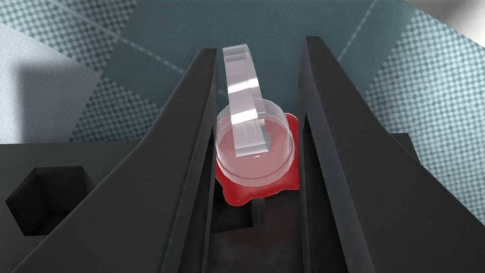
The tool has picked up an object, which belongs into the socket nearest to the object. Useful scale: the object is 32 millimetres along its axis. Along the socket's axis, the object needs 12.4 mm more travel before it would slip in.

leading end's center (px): (258, 159)
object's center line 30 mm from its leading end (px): (238, 73)
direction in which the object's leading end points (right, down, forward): [0.14, 0.53, 0.84]
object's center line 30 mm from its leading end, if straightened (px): (278, 54)
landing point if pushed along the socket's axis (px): (252, 191)
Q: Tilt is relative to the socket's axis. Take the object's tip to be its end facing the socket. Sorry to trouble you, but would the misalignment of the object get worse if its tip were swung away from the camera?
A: Yes
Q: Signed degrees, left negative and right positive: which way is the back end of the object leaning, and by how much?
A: -12.3°
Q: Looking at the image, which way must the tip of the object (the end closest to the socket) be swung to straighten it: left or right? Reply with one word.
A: left
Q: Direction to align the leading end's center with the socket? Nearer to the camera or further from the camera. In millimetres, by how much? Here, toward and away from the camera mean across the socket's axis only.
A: nearer, 1.6 mm
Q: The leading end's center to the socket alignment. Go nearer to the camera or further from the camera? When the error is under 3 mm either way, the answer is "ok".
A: ok
